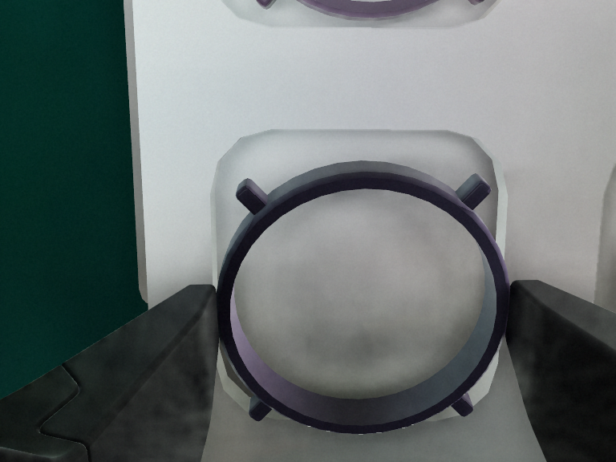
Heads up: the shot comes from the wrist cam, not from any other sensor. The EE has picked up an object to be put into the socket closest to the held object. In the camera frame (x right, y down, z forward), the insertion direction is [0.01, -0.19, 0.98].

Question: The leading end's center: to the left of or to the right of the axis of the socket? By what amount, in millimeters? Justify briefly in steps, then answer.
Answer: Leading end at [359, 293], socket at [357, 279]
Gap along the axis ≈ 6.0 mm
Pushed straight in, it lands at [357, 284]
Its miss has a component of 1.4 px to the left
Scale that way ≈ 5.75 px/mm
Offset = 1.4 / 5.75 = 0.2 mm
Answer: left, 0.2 mm
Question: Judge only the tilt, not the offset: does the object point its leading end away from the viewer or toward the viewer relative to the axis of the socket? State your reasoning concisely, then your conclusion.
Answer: Leading end at [359, 293]
10 mm back along its center line: [364, 323]
If it were straight, that would be at [363, 311]
The difference has a component of 12.0 px away from the viewer
At about 6.29 px/mm, that's 12.0 / 6.29 = 1.9 mm
Its tail end leans asin(1.9 / 10) = 11° that way, so its leading end points toward the viewer
Answer: toward
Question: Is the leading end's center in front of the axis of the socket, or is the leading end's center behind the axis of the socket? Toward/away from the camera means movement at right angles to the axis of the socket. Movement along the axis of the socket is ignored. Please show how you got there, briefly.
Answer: Leading end at [359, 293], socket at [357, 279]
Gap along the axis ≈ 6.0 mm
Pushed straight in, it lands at [357, 284]
Its miss has a component of 5.1 px away from the viewer
Scale that way ≈ 5.56 px/mm
Offset = 5.1 / 5.56 = 0.9 mm
Answer: behind
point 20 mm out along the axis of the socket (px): [365, 313]
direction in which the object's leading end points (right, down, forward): [-0.01, -0.37, 0.93]
